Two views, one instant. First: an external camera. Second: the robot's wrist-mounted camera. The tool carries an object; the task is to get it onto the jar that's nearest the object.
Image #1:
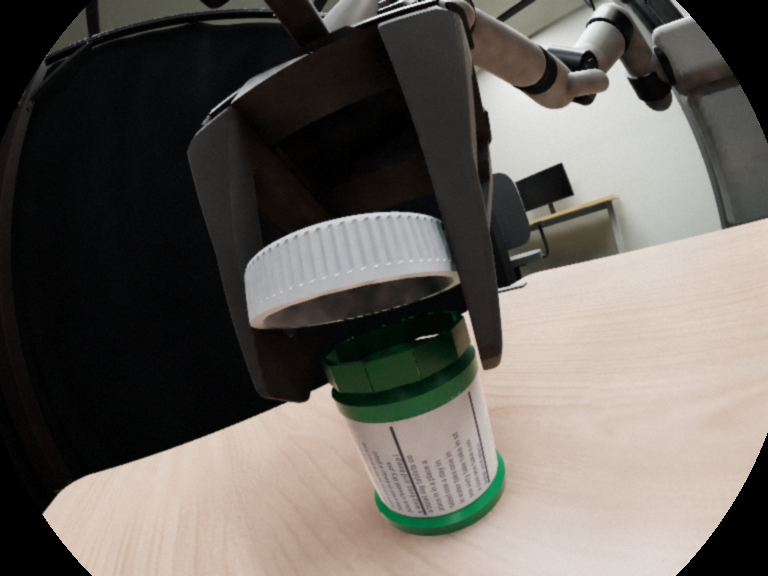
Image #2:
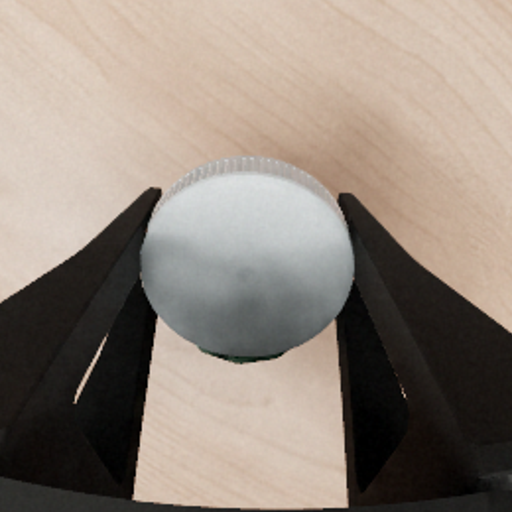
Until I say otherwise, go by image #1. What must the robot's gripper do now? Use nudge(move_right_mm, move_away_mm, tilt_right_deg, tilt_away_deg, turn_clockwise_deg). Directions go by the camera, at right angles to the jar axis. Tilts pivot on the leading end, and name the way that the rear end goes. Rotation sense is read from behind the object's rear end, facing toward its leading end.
nudge(4.6, 12.7, -5, -12, 0)
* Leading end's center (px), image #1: x=359, y=306
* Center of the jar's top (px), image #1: x=391, y=334
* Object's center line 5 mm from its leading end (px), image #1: x=353, y=281
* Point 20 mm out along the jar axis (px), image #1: x=365, y=254
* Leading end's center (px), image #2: x=247, y=252
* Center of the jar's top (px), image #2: x=245, y=296
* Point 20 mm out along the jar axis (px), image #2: x=244, y=334
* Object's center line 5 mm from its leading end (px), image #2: x=247, y=264
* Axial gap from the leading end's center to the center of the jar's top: 10 mm
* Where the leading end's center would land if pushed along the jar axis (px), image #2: x=247, y=239
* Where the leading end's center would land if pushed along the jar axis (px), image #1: x=375, y=353
